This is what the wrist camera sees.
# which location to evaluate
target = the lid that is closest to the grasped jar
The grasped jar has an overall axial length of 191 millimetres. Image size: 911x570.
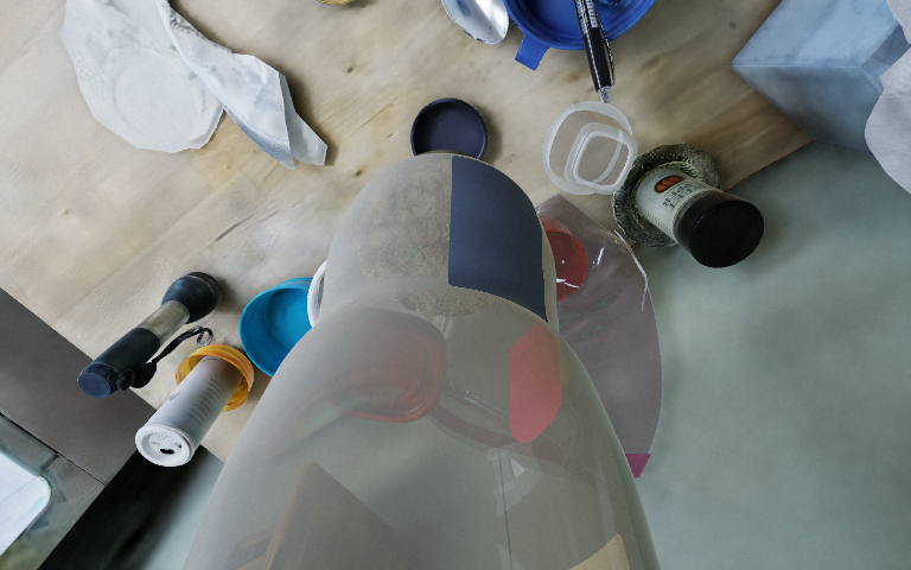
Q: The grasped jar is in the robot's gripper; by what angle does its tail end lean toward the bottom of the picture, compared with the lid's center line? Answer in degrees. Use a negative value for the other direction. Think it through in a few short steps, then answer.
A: Leading end at (445, 207)
50 mm back along its center line: (442, 263)
If it were straight, that would be at (442, 245)
The difference has a component of 18.5 px toward the bottom of the picture
At about 2.39 px/mm, that's 18.5 / 2.39 = 7.7 mm
Its tail end leans asin(7.7 / 50) = 9° that way, so its leading end points toward the top of the picture
Answer: 9

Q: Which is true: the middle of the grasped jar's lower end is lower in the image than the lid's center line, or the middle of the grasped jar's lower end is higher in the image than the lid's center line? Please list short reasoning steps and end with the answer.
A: Leading end at (445, 207), lid at (449, 140)
Gap along the axis ≈ 179.1 mm
Pushed straight in, it lands at (449, 146)
Its miss has a component of 6.0 px toward the bottom of the picture
Scale that way ≈ 1.24 px/mm
Offset = 6.0 / 1.24 = 4.8 mm
Answer: lower

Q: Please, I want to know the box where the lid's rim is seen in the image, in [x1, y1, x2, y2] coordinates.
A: [413, 101, 484, 175]

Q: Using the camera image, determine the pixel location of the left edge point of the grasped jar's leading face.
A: (386, 207)

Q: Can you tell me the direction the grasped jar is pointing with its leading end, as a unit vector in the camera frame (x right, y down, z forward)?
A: [0.00, -0.57, 0.82]

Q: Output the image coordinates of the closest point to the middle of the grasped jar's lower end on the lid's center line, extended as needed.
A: (444, 198)
